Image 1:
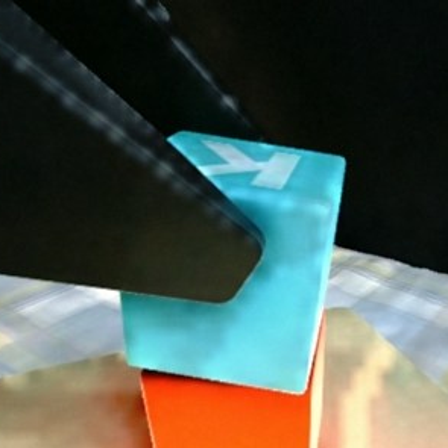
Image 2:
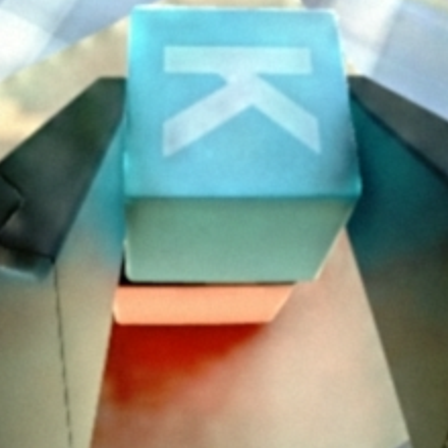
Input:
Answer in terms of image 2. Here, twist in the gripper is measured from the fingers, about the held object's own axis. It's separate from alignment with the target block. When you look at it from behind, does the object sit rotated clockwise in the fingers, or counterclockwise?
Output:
clockwise
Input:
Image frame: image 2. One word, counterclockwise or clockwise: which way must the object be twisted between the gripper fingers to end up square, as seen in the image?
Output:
counterclockwise
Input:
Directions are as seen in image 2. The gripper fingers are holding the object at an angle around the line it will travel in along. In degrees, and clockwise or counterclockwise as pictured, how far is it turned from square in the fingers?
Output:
2 degrees, clockwise
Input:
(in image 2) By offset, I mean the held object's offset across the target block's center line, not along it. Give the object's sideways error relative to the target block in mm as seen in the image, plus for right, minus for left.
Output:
+2.9 mm
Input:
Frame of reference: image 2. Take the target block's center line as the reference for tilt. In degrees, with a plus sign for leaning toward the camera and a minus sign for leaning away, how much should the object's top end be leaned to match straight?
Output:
+6°
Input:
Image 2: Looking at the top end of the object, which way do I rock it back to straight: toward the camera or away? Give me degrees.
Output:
Toward the camera, 6°
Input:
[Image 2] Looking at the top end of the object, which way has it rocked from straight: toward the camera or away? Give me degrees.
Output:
Away from the camera, 6°
